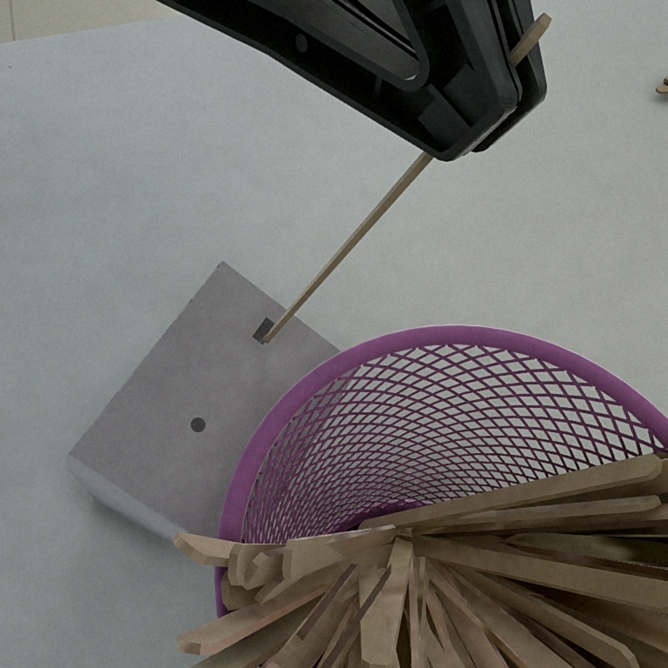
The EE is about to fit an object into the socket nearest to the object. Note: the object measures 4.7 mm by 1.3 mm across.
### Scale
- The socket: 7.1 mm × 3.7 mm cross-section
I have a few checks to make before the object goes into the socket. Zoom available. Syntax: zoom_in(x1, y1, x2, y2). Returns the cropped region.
zoom_in(210, 270, 320, 380)
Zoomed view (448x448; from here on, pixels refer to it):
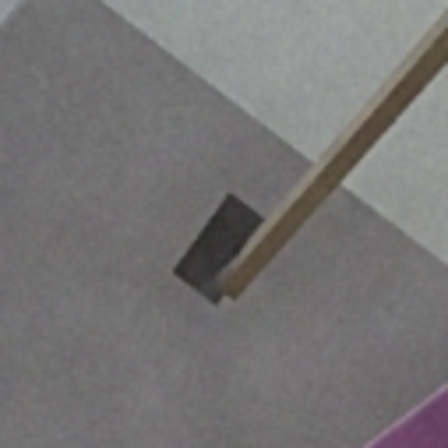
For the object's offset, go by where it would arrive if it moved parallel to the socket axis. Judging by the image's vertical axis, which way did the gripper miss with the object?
Down
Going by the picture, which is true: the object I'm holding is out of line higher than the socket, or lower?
lower
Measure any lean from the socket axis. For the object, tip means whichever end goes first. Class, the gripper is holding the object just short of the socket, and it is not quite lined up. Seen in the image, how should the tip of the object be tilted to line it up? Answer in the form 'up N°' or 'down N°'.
up 7°
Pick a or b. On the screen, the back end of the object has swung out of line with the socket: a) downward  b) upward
b
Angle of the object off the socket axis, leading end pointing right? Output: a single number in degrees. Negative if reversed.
-1
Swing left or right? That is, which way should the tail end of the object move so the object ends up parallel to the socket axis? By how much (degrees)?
1° left
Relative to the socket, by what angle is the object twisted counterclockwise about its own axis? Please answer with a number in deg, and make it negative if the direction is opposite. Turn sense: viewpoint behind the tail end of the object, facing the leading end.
+2
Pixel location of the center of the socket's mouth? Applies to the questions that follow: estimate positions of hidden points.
[223, 248]
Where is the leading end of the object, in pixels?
[236, 276]
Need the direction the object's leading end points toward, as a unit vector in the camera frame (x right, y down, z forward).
[-0.40, 0.36, 0.84]
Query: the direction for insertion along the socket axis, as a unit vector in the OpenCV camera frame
[-0.39, 0.25, 0.89]
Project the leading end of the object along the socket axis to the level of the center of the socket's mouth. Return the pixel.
[225, 285]
